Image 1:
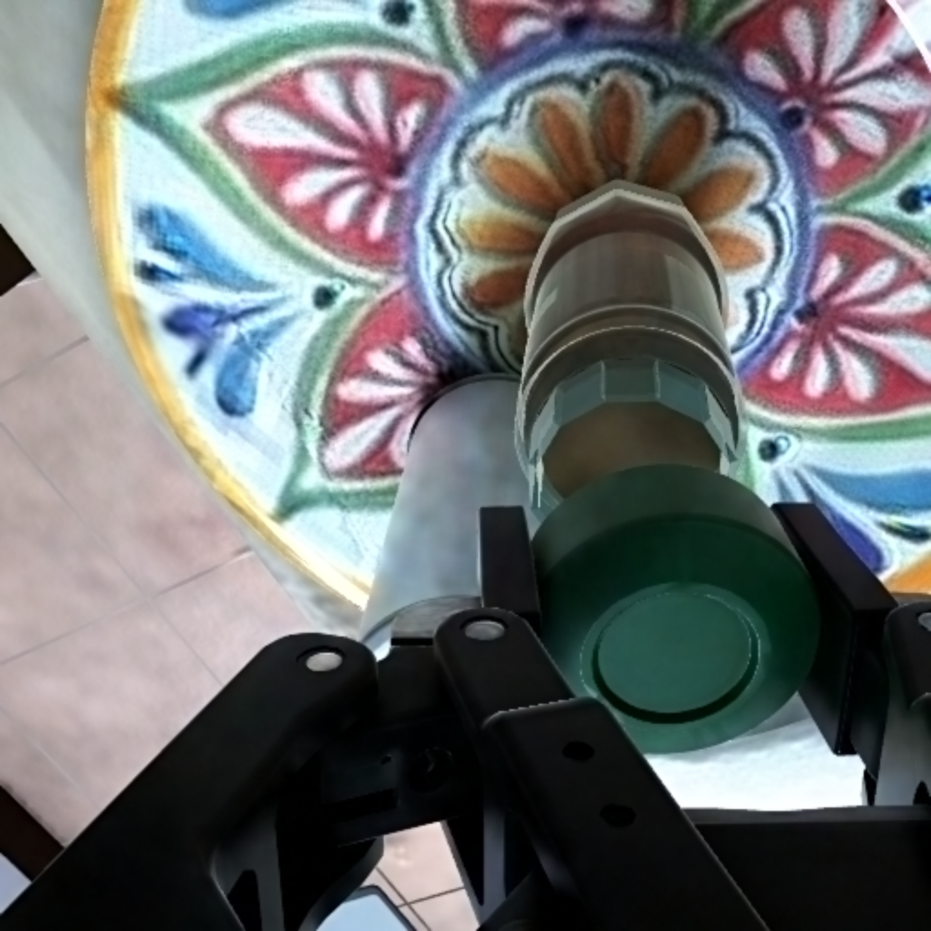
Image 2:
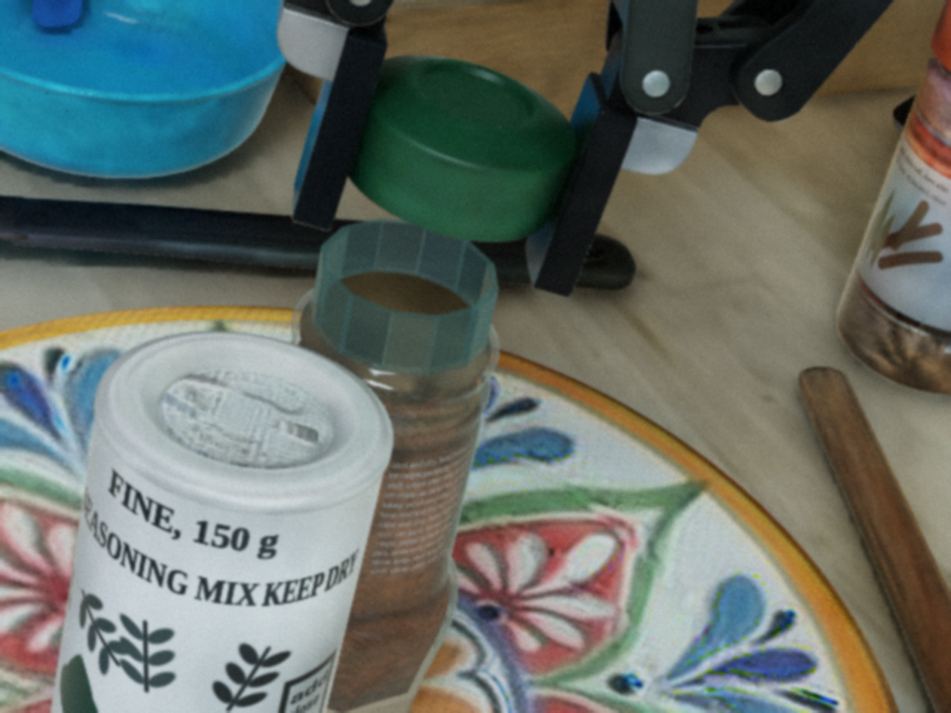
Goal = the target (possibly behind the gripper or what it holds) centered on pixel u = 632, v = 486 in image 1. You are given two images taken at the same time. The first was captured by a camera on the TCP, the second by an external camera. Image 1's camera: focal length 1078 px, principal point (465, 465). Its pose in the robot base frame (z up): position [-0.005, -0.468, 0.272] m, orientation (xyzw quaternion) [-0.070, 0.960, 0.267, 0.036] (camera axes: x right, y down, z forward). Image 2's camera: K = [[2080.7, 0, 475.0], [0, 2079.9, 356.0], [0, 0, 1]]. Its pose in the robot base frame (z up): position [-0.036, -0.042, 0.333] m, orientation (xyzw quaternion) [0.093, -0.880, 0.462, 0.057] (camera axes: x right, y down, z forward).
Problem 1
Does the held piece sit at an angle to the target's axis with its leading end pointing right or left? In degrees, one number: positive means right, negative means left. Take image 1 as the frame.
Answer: -6
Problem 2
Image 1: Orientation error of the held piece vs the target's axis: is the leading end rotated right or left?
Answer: Left
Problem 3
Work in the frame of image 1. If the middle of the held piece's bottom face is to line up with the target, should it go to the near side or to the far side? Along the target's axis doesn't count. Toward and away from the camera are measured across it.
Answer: Near side
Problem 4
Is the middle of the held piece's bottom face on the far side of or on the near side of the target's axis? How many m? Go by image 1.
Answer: 0.003 m to the far side
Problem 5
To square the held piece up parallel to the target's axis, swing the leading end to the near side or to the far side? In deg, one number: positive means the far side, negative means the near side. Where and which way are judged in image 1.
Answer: -1
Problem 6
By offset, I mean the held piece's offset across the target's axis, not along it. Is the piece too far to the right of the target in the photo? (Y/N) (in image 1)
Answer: Y
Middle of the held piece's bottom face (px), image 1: (654, 580)
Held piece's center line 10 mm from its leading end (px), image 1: (665, 621)
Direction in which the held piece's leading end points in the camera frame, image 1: [0.00, -0.48, 0.88]
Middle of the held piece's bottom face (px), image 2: (446, 182)
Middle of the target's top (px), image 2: (410, 266)
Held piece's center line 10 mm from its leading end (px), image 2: (461, 135)
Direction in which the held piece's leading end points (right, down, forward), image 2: [-0.29, 0.80, 0.52]
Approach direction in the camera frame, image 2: [-0.19, 0.80, 0.57]
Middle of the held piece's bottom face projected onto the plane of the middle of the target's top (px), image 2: (425, 278)
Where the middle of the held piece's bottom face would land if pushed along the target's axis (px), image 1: (649, 503)
